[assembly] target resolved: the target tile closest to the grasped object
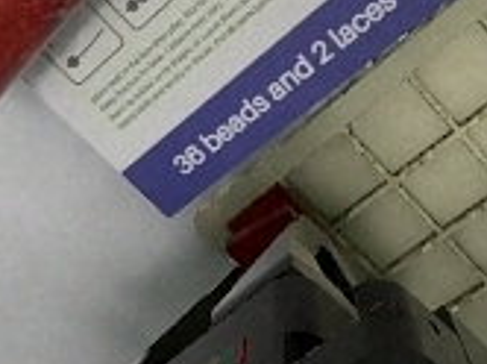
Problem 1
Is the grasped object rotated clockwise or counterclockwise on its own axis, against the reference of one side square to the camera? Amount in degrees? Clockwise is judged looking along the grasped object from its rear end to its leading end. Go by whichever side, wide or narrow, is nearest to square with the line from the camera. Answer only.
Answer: 35° counterclockwise

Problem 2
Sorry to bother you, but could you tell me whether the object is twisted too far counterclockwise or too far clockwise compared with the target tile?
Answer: Clockwise

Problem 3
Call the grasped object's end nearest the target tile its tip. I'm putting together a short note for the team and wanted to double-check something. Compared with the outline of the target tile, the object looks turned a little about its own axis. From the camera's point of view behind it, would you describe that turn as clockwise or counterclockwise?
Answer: Clockwise

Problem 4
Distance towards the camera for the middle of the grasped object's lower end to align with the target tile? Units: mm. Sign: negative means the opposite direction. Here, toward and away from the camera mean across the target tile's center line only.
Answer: -4

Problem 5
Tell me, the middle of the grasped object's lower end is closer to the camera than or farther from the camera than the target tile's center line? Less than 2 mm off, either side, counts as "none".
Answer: Closer

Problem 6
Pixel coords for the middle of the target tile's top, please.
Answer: (275, 230)

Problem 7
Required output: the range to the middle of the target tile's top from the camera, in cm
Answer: 20.4 cm

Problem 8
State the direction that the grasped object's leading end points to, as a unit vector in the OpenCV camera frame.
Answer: [0.04, -0.36, 0.93]

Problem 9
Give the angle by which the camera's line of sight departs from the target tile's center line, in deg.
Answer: 31

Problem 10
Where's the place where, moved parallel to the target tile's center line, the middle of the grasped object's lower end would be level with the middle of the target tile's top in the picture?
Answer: (278, 220)
